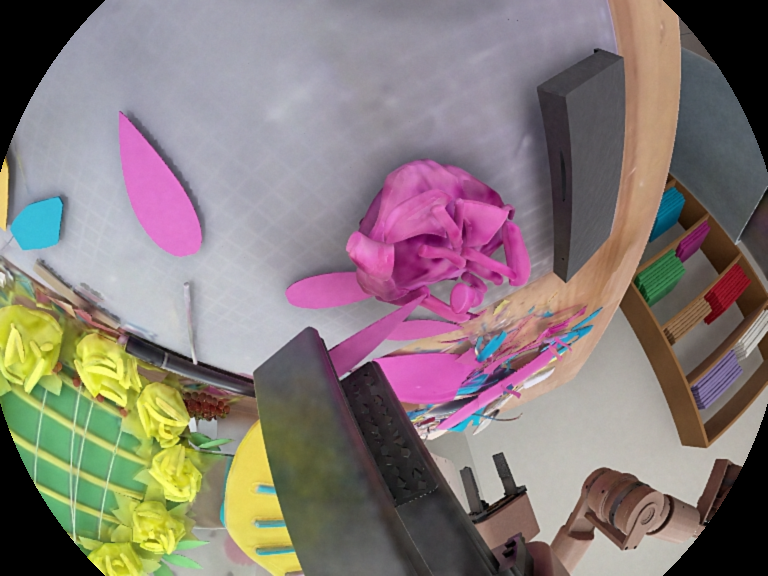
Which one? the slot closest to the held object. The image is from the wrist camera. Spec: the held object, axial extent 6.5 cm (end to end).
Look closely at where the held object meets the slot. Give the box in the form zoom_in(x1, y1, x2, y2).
zoom_in(250, 40, 630, 420)
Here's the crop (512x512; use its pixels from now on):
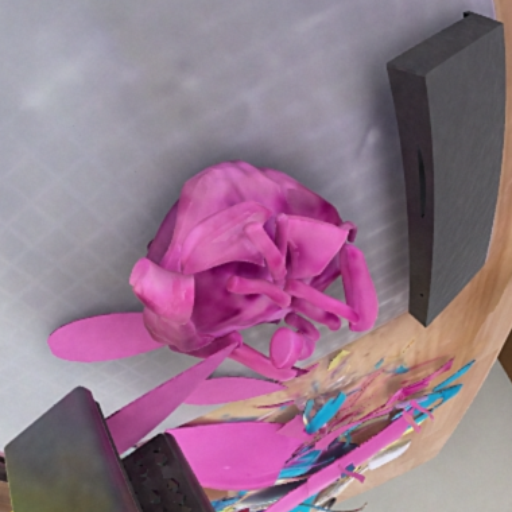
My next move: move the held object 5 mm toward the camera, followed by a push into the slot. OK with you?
Not yet. That move goes the wrong way. Move the held object 5 mm away from the camera. Then guide it straight in.
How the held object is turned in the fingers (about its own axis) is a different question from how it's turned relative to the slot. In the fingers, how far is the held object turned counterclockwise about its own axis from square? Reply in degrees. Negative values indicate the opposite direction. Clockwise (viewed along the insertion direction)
-14
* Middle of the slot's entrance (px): (422, 184)
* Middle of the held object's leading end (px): (238, 341)
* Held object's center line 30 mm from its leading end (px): (136, 421)
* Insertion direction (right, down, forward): [0.77, -0.63, -0.12]
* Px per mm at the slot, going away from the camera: 2.1
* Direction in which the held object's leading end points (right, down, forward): [0.77, -0.63, -0.14]
